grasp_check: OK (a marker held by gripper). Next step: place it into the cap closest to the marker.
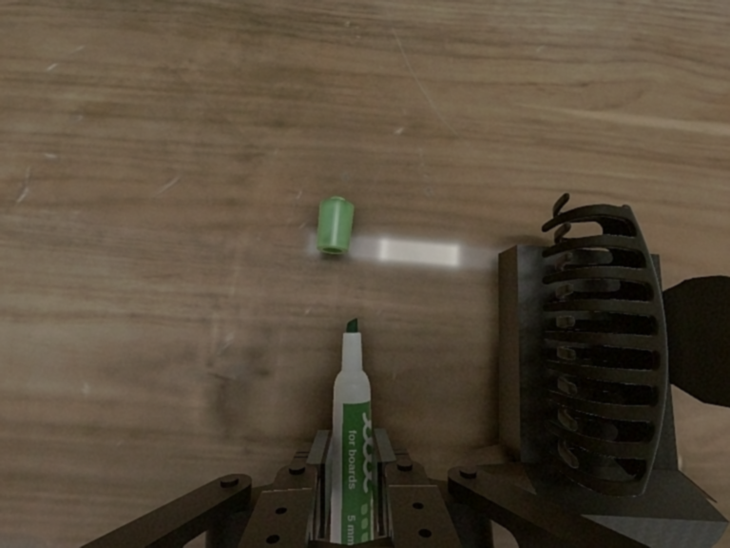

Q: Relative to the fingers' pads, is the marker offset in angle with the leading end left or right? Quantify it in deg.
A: 0 degrees

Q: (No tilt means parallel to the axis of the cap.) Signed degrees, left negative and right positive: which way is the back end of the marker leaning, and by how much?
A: +5°

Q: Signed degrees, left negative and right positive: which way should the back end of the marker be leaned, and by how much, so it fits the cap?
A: -5°

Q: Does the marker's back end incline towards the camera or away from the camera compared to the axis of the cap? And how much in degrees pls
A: 0 degrees

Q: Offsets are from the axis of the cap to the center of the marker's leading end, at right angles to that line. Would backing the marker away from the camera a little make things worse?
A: No

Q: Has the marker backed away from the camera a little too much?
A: No

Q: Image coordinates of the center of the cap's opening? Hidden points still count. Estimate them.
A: (332, 250)

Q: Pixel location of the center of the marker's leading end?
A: (353, 318)

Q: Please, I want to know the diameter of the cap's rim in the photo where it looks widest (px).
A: 20

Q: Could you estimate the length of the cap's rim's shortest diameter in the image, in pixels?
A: 4

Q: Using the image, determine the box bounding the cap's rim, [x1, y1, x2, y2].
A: [322, 247, 342, 252]

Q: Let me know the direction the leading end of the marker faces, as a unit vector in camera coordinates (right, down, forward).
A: [-0.01, -0.99, 0.16]

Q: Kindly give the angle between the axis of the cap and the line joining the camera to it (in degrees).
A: 77

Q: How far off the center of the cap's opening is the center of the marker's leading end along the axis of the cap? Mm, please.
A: 32 mm

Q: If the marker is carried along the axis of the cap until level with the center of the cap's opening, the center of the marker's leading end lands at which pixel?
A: (359, 250)

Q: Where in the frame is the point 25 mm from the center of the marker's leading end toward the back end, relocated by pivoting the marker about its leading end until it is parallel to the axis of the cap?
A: (348, 375)
